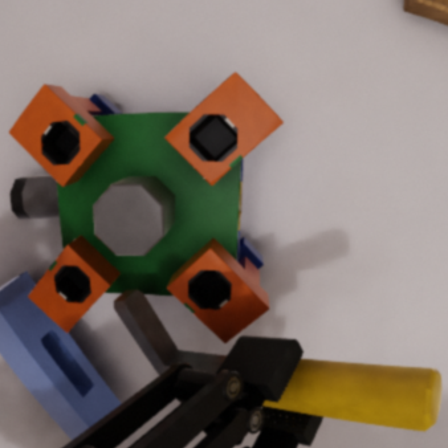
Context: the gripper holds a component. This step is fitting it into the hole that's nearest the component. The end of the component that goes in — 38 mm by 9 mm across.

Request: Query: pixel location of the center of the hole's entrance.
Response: (67, 363)

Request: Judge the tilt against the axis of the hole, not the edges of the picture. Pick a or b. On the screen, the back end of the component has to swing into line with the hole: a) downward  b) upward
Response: b

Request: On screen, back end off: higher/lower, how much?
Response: Lower, 8.0°

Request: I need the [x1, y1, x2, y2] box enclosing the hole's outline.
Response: [41, 330, 94, 395]

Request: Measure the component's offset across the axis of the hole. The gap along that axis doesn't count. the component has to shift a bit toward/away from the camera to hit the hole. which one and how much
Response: away, 4.0 mm

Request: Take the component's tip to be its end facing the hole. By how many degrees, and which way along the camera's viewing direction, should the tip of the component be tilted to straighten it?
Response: 5.0° toward the camera

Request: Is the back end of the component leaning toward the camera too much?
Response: Yes

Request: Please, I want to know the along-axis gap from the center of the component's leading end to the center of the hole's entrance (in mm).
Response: 71.7 mm

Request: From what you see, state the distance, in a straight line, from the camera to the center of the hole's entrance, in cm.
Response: 20.9 cm

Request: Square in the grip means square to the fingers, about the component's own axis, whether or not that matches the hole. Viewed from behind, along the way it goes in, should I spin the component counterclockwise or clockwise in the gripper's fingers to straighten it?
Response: counterclockwise

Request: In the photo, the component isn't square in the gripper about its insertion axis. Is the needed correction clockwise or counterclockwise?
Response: Counterclockwise

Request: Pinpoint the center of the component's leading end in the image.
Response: (144, 335)

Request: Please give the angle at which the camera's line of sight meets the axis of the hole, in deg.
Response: 28.0°

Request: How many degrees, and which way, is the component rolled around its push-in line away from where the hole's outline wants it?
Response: 2.0° counterclockwise.

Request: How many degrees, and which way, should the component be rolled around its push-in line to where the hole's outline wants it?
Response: 2.0° clockwise.

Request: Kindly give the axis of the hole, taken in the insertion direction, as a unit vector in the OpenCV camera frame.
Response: [-0.80, 0.14, 0.59]

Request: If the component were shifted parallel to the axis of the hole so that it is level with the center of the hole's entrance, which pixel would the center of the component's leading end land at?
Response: (59, 347)
